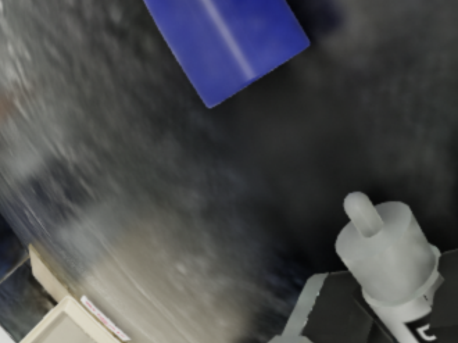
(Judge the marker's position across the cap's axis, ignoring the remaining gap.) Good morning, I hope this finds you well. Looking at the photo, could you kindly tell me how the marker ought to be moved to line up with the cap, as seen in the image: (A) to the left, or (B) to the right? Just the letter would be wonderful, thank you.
A

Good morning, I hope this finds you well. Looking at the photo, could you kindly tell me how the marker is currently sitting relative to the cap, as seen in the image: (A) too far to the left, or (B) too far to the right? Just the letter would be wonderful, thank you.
B

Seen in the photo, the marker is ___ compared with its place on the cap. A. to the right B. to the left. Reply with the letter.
A
